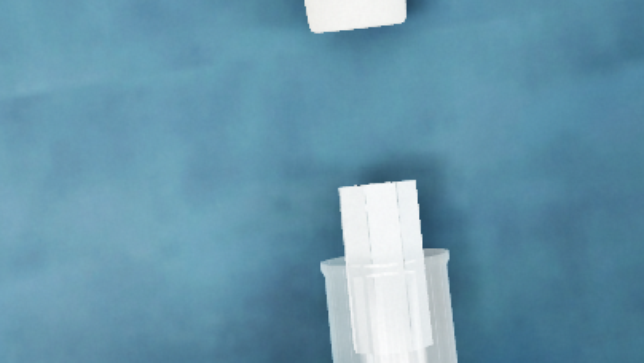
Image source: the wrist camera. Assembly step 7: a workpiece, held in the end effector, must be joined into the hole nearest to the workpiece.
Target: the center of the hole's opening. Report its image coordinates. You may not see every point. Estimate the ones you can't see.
[358, 27]
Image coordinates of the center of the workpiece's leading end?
[376, 184]
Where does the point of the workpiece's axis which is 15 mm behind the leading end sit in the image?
[386, 282]
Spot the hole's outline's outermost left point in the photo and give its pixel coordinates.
[315, 32]
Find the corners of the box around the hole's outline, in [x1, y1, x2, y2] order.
[316, 22, 400, 32]
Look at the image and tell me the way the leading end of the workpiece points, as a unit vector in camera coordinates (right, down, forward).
[-0.10, -0.99, 0.11]
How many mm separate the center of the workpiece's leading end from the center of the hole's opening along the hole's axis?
24.2 mm
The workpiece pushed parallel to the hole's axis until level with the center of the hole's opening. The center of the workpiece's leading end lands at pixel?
[358, 27]
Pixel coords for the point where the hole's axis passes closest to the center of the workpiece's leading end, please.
[376, 183]
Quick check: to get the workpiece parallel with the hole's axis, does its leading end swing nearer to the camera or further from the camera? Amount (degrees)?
nearer, 10°
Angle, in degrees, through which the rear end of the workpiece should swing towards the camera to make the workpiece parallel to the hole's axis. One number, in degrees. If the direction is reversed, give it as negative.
-10
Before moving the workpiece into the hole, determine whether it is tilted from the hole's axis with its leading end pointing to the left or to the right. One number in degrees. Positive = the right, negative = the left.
1
